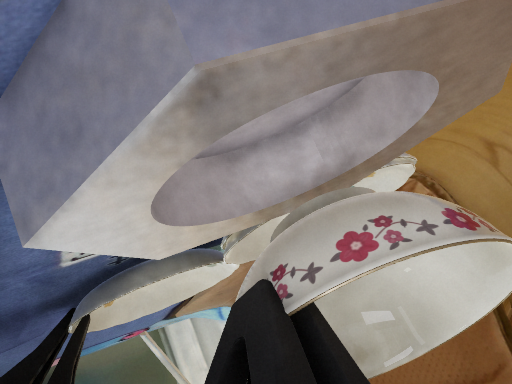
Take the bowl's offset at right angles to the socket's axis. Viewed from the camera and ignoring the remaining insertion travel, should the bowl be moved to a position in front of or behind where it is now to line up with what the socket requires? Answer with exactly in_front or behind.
in_front

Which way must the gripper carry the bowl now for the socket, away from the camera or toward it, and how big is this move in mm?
Toward the camera, 32 mm.

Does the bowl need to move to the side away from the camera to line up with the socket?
No

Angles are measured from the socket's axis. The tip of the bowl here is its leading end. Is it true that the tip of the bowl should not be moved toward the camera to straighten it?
No
